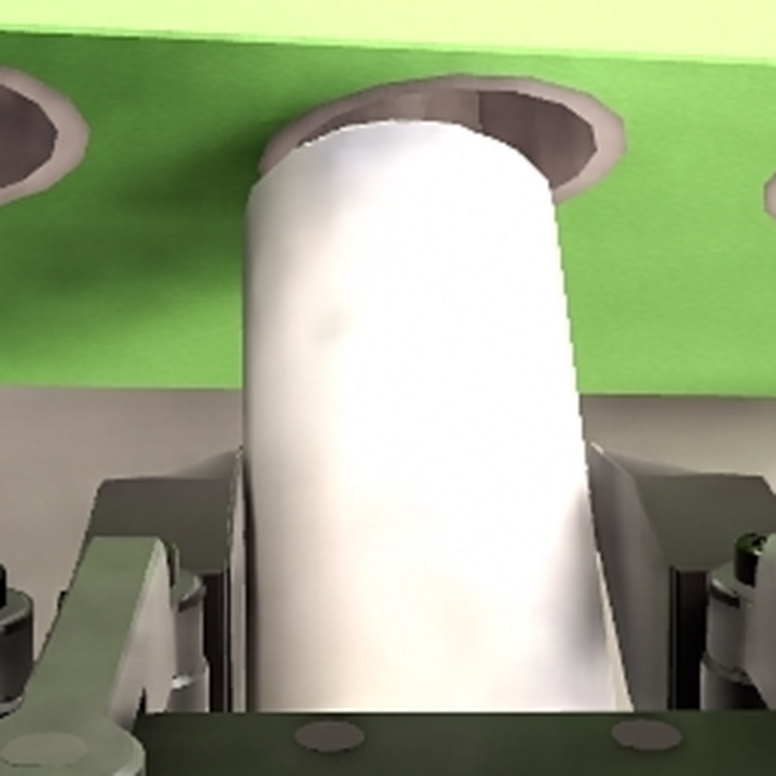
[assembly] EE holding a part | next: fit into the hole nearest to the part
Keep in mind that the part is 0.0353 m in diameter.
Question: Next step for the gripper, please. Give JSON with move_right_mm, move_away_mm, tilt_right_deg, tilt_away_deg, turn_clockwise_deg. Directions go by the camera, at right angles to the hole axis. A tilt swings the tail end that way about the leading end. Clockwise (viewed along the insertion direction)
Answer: {"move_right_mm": 5.8, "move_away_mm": 5.1, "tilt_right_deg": 1, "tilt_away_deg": 11, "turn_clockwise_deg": 0}
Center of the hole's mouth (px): (442,158)
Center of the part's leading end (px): (396,202)
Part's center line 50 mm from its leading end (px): (424,612)
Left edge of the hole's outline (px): (288,171)
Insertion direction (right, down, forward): [-0.05, -0.87, 0.49]
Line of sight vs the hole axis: 65°
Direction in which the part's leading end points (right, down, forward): [-0.02, -0.76, 0.65]
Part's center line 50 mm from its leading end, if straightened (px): (434,643)
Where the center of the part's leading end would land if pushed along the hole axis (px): (391,144)
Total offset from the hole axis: 7.7 mm
